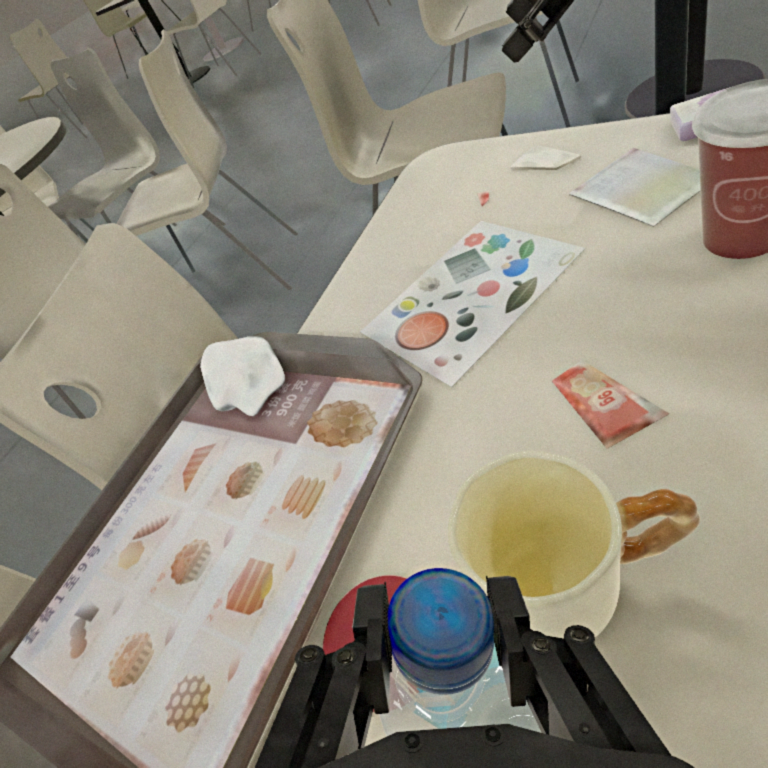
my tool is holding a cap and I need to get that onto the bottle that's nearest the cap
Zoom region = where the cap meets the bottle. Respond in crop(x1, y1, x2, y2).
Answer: crop(340, 560, 540, 760)
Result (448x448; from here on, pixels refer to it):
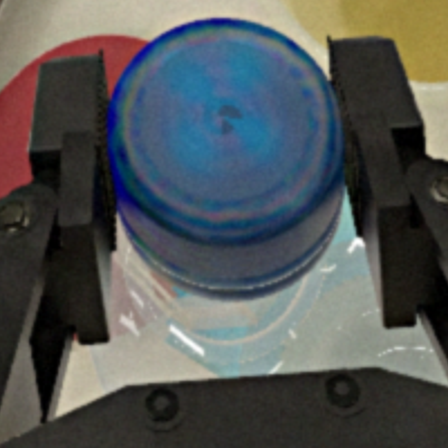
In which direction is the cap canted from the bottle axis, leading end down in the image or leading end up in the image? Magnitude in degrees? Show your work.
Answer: Leading end at (227, 182)
10 mm back along its center line: (225, 145)
If it were straight, that would be at (207, 159)
The difference has a component of 13.4 px up in the image
At about 7.88 px/mm, that's 13.4 / 7.88 = 1.7 mm
Its back end leans asin(1.7 / 10) = 10° that way, so its leading end points down in the image
Final answer: down, 10°
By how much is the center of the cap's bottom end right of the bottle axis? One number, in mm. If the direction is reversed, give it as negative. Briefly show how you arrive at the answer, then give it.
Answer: Leading end at (227, 182), bottle at (193, 212)
Gap along the axis ≈ 10.3 mm
Pushed straight on, it lands at (246, 204)
Its miss has a component of 54.1 px right
Scale that way ≈ 6.74 px/mm
Offset = 54.1 / 6.74 = 8.0 mm
Final answer: +8.0
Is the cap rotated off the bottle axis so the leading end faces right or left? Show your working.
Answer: Leading end at (227, 182)
10 mm back along its center line: (225, 145)
If it were straight, that would be at (207, 159)
The difference has a component of 18.0 px right
At about 7.35 px/mm, that's 18.0 / 7.35 = 2.4 mm
Its back end leans asin(2.4 / 10) = 14° that way, so its leading end points left
Final answer: left
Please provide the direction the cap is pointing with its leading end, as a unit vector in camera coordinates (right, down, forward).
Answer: [0.10, 0.78, 0.62]
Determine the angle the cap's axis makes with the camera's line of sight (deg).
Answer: 27°
